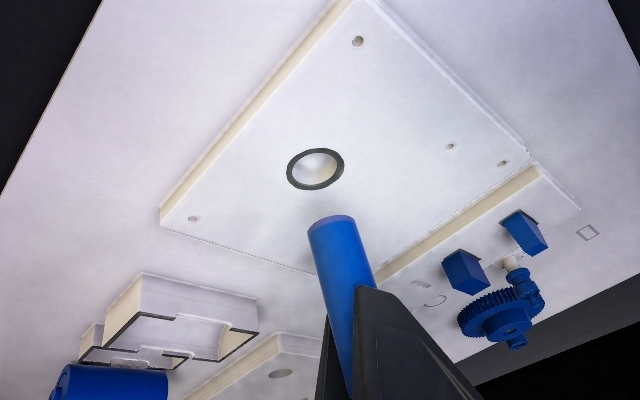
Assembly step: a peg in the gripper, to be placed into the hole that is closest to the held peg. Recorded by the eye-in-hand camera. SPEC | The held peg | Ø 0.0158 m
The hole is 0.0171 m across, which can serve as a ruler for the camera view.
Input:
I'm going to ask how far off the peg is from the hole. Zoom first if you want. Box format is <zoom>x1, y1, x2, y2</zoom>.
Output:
<zoom>230, 50, 490, 310</zoom>
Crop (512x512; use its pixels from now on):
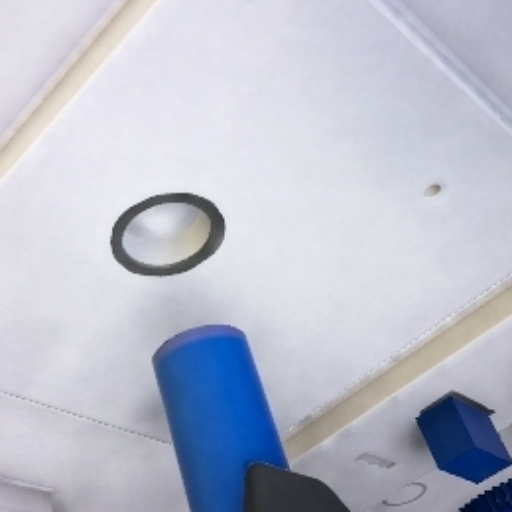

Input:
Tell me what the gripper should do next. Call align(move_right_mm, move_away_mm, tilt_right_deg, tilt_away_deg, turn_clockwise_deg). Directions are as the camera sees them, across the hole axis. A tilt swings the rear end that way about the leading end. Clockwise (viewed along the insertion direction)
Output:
align(-0.1, 3.8, -1, -9, 0)
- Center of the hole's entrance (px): [167, 236]
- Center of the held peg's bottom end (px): [198, 349]
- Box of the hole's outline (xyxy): [122, 202, 211, 268]
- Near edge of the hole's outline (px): [158, 204]
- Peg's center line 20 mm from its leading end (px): [232, 464]
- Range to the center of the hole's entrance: 15.6 cm
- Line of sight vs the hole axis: 46.0 degrees
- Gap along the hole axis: 0.0297 m
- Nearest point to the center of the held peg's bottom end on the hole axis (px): [201, 362]
